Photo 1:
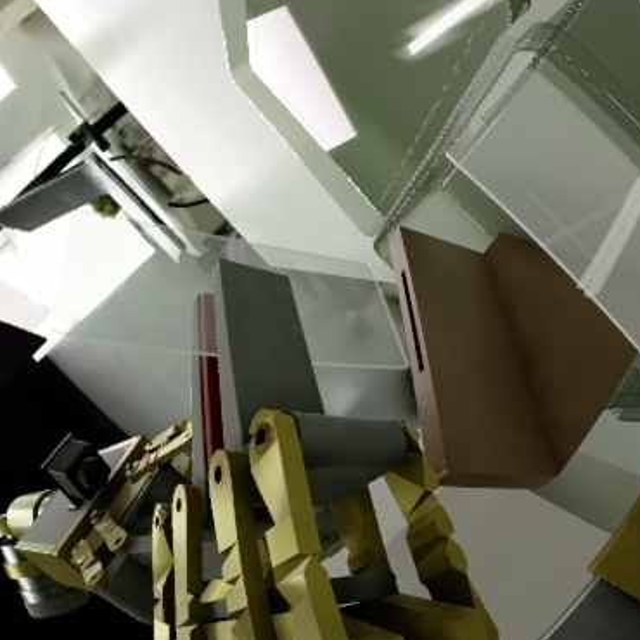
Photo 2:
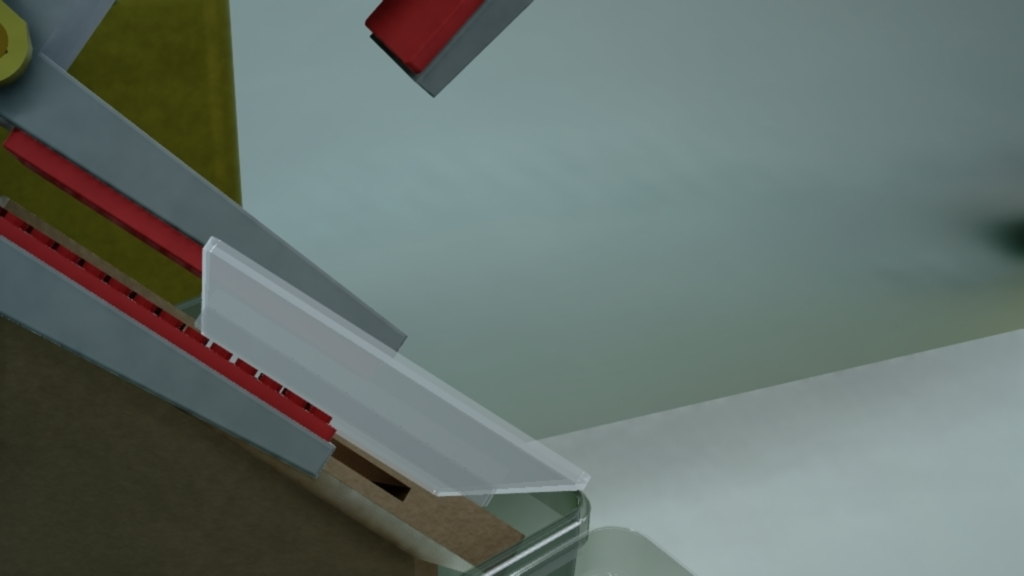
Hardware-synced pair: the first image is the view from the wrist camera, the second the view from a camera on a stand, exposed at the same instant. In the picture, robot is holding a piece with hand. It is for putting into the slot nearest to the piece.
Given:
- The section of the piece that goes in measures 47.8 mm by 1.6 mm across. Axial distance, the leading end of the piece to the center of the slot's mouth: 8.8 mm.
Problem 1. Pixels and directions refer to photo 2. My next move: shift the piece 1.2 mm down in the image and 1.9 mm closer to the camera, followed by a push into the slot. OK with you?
Not yet. Tilt the piece's rear end 3° down in the image and 13° farther from the camera, pivoting on its leading end. Then make that move, and push it straight in.
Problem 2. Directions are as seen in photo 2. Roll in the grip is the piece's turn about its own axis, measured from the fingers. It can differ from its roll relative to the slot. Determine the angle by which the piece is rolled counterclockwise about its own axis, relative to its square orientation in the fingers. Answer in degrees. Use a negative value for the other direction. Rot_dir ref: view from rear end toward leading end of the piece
0
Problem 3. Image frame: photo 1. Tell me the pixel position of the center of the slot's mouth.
[411, 316]
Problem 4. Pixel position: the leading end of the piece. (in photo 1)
[387, 312]
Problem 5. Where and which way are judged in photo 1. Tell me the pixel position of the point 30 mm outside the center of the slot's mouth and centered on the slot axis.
[337, 296]
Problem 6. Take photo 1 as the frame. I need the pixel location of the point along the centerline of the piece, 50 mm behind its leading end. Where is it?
[259, 296]
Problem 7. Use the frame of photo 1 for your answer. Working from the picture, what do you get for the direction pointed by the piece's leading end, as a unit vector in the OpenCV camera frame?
[0.91, 0.20, 0.36]
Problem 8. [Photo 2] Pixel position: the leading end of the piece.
[322, 419]
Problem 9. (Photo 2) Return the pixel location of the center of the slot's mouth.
[296, 423]
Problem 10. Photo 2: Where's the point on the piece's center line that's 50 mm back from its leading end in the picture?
[348, 400]
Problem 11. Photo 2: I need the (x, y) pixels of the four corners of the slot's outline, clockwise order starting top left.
[184, 341], [411, 488], [402, 502], [175, 355]
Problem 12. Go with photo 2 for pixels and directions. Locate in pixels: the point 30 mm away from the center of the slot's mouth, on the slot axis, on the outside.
[348, 428]
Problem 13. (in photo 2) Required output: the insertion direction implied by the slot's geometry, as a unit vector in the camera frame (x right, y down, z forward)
[-0.40, 0.05, 0.92]
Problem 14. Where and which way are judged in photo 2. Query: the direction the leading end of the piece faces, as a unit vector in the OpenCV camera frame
[-0.19, 0.13, 0.97]
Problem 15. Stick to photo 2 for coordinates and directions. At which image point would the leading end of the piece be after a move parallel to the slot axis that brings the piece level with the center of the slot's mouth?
[307, 418]
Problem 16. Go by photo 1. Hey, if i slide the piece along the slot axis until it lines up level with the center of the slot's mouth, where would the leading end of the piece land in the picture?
[408, 317]
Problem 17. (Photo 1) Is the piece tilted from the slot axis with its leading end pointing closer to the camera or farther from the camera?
farther
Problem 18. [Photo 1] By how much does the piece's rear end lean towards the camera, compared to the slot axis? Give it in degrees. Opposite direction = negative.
+12
